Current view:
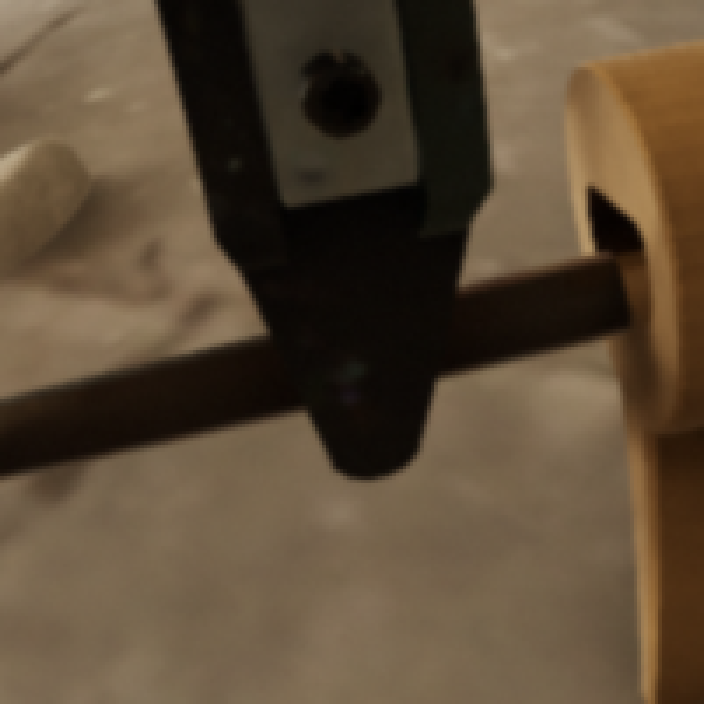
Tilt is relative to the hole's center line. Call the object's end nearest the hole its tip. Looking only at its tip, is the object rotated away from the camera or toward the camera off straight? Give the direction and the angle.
Away from the camera, 5°

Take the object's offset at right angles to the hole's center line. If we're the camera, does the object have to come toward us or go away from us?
toward us

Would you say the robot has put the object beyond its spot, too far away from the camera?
Yes

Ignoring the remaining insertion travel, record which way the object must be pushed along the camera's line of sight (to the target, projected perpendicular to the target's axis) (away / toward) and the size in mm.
Toward, 2.9 mm

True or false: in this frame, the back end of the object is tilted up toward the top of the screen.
False

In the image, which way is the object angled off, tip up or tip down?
Tip up

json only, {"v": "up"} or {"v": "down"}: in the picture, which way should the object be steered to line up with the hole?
{"v": "up"}

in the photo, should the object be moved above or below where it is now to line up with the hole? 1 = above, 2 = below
1
